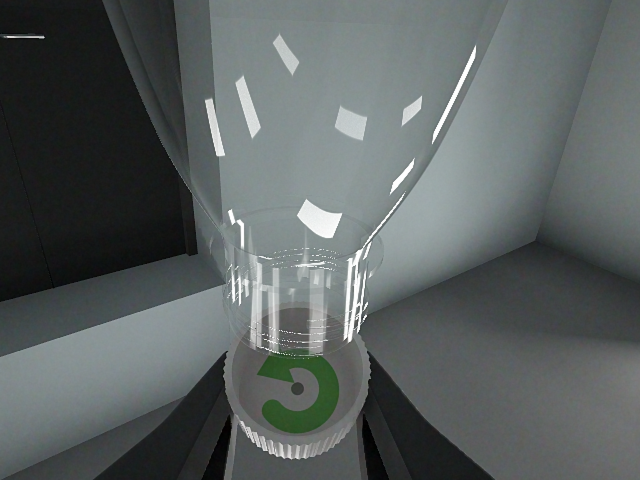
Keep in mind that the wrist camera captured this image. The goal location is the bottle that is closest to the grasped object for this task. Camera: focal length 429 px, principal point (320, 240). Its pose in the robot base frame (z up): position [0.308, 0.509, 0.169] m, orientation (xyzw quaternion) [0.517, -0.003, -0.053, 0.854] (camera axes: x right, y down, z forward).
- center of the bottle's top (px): (296, 314)
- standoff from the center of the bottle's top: 11.4 mm

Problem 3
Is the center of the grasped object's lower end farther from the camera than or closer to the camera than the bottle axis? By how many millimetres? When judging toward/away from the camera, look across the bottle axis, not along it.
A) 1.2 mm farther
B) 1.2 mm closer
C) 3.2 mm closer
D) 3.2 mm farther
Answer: C

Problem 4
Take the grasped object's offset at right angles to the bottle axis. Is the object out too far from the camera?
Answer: No

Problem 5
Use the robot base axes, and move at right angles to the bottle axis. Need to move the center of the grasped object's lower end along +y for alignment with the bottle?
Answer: no
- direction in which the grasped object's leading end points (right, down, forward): [0.05, -0.60, -0.80]

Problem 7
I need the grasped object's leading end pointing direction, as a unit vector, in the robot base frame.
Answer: [0.05, 0.43, -0.90]

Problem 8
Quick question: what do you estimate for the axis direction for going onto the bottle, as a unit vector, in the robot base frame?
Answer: [0.00, 0.00, -1.00]
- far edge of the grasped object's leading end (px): (299, 300)

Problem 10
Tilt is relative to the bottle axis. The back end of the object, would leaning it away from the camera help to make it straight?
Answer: No
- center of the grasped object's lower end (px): (297, 366)
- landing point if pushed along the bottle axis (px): (299, 324)
